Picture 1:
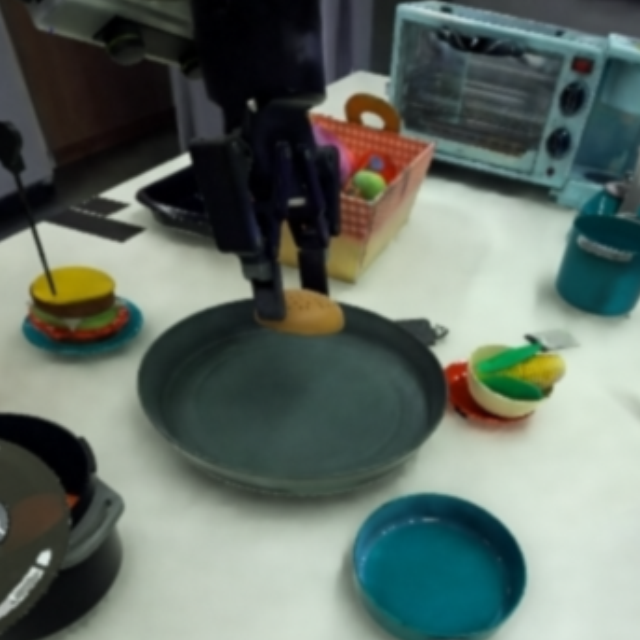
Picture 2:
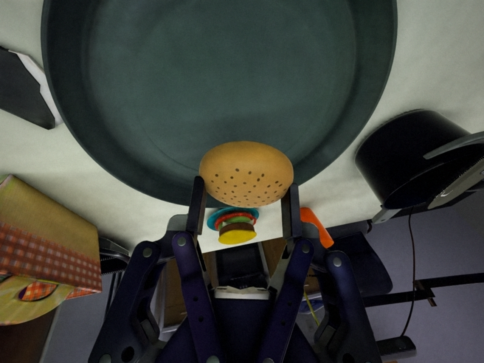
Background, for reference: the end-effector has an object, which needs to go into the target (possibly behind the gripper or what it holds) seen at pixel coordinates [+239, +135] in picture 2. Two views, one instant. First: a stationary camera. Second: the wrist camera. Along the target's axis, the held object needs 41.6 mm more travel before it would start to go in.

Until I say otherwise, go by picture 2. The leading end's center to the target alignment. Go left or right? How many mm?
Right, 1.9 mm
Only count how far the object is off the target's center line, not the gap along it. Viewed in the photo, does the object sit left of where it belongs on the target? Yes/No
Yes
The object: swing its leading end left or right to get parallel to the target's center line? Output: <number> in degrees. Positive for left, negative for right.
15
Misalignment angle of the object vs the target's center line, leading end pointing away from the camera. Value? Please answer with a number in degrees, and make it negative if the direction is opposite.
0
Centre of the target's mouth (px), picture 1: [301, 370]
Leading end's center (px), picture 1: [299, 322]
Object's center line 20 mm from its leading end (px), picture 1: [300, 294]
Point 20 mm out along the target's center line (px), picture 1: [300, 348]
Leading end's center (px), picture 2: [246, 172]
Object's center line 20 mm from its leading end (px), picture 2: [244, 195]
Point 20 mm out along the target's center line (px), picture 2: [243, 151]
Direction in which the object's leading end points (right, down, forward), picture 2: [0.08, -0.83, 0.56]
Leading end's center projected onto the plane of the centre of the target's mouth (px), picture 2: [237, 136]
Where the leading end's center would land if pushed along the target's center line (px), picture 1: [300, 369]
